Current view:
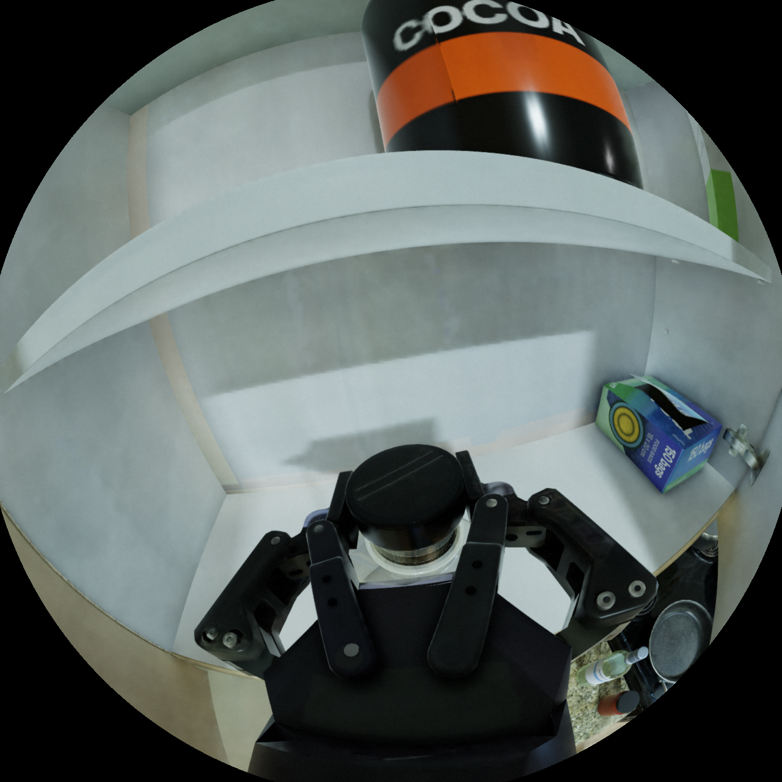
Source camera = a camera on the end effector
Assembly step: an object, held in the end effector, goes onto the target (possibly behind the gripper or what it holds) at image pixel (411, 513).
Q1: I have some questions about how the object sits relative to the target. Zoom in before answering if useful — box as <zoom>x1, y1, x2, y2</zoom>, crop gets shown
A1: <zoom>350, 440, 520, 610</zoom>
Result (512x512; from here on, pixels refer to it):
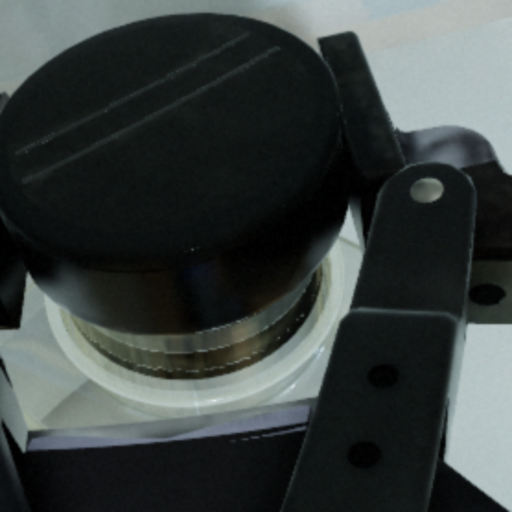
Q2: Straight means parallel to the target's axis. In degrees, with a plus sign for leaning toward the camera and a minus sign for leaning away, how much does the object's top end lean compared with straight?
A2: -3°
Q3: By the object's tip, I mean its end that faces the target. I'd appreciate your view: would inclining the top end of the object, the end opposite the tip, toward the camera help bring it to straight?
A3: Yes
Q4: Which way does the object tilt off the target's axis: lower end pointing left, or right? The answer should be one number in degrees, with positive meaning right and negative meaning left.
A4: +4
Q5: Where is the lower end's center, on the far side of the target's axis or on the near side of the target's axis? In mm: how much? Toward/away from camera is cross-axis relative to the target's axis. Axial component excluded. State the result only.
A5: 2.5 mm to the near side
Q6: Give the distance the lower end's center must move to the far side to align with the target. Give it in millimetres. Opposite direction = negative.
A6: +2.5
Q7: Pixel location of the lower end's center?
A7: (181, 200)
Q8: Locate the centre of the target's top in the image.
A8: (184, 222)
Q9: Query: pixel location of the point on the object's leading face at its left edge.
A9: (19, 230)
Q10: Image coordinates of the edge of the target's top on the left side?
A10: (44, 242)
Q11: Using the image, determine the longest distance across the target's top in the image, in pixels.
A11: 284
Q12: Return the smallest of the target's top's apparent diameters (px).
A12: 214
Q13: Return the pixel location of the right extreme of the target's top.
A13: (323, 196)
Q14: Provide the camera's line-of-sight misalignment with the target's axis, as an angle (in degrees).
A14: 39
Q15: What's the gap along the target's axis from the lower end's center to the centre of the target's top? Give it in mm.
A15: 9.2 mm
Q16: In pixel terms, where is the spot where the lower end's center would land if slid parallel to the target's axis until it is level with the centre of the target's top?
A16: (186, 233)
